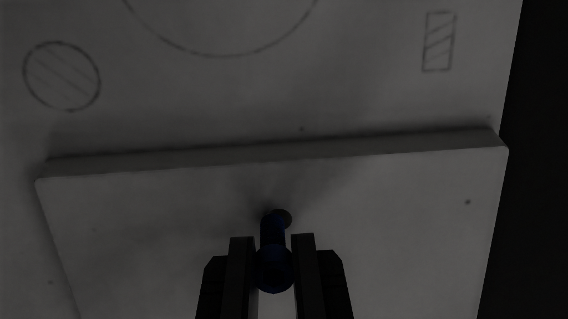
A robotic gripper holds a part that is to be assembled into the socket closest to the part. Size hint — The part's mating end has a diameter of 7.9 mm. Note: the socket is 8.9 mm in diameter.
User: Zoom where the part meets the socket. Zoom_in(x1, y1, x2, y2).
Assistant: zoom_in(230, 180, 350, 300)
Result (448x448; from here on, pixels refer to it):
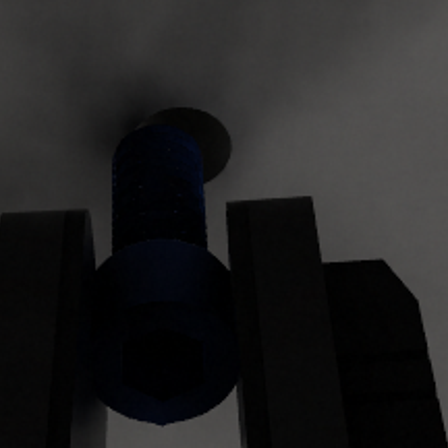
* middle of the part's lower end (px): [157, 157]
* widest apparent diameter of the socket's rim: 100 px
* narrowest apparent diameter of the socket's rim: 80 px
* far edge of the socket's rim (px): [182, 189]
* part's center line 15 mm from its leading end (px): [160, 261]
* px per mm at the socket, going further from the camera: 8.9
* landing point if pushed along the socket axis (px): [156, 147]
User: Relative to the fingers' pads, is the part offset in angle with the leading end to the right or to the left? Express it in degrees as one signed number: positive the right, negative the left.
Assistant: -1
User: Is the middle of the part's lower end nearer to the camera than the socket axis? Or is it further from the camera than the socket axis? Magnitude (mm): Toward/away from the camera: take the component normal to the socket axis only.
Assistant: 0 mm
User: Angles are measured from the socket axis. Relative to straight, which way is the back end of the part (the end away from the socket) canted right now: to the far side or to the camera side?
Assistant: Camera side
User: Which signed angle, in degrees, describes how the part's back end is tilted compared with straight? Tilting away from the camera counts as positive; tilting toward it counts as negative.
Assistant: -3°
